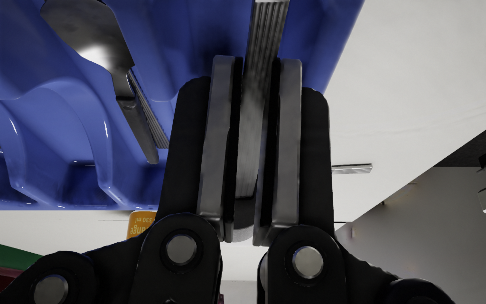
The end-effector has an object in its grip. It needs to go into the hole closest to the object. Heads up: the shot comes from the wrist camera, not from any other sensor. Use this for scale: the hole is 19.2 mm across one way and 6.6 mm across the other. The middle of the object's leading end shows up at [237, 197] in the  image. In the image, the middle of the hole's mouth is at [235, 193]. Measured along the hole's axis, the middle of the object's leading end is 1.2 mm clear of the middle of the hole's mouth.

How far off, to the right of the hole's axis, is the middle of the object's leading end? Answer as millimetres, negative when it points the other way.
1.4
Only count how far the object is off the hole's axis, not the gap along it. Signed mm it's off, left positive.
-1.4 mm
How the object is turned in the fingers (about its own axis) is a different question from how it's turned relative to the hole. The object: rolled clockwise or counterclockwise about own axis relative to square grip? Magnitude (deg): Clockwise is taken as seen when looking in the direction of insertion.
counterclockwise, 11°
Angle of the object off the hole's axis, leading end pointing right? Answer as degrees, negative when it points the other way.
-1
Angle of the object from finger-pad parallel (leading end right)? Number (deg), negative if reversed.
-1
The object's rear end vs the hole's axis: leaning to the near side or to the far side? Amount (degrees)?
far side, 1°
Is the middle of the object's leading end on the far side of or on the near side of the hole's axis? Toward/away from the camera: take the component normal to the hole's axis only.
near side
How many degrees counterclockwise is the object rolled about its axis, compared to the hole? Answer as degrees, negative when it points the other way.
7
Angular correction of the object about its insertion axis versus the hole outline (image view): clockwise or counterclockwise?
clockwise
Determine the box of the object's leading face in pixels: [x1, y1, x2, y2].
[223, 194, 252, 199]
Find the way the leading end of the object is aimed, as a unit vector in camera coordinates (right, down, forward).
[-0.06, 0.44, 0.90]
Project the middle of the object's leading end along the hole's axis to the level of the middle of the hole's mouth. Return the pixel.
[237, 198]
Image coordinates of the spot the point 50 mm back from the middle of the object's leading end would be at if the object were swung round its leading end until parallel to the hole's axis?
[241, 154]
